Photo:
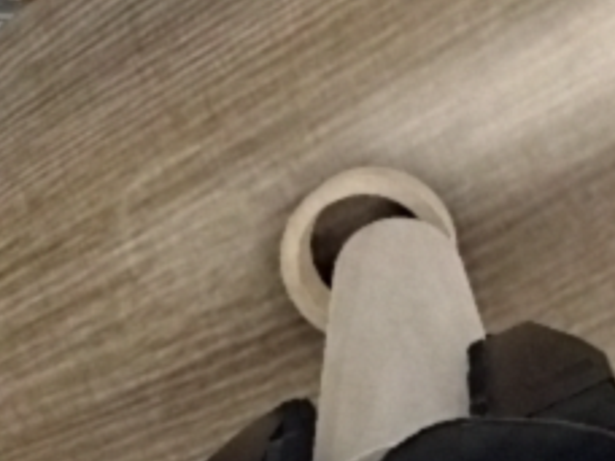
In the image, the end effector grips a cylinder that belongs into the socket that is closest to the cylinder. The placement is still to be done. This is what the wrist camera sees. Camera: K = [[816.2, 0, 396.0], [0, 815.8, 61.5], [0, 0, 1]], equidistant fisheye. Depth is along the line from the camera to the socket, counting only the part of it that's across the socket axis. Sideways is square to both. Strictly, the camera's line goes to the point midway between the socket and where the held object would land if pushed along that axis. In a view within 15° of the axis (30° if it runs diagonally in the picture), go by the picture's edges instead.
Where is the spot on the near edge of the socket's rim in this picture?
[392, 199]
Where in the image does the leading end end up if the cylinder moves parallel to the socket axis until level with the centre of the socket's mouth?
[399, 275]
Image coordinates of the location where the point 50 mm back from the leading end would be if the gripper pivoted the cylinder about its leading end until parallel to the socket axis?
[371, 357]
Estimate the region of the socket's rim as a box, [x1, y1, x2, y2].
[297, 194, 436, 329]
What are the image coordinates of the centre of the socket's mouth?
[366, 263]
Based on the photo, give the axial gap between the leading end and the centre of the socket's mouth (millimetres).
2.7 mm
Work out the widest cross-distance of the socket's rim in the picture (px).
140 px
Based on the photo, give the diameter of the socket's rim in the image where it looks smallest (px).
132 px
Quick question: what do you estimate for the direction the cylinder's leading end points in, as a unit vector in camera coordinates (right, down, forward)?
[-0.03, -0.10, 0.99]
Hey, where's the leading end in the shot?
[398, 278]
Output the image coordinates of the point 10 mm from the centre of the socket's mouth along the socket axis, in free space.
[360, 274]
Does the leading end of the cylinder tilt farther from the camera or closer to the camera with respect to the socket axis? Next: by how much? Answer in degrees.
Closer, 2°
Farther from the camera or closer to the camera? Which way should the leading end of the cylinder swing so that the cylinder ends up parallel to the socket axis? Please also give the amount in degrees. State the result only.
Farther, 2°
